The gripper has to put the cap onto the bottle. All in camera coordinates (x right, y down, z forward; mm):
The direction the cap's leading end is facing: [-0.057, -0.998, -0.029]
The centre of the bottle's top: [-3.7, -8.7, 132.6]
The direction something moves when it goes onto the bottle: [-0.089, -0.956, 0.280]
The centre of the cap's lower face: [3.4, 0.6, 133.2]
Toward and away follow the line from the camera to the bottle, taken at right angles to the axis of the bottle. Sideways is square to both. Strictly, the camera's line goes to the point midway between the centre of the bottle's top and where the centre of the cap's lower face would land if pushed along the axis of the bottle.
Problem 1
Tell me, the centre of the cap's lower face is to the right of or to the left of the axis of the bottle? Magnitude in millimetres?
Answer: right, 6.1 mm

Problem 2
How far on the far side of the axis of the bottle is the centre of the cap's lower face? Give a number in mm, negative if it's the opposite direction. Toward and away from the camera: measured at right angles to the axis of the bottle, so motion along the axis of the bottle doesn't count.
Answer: +3.3

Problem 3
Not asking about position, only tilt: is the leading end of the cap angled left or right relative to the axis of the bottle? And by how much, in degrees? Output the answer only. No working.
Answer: right, 2°

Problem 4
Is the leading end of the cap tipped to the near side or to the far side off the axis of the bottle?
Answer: near side
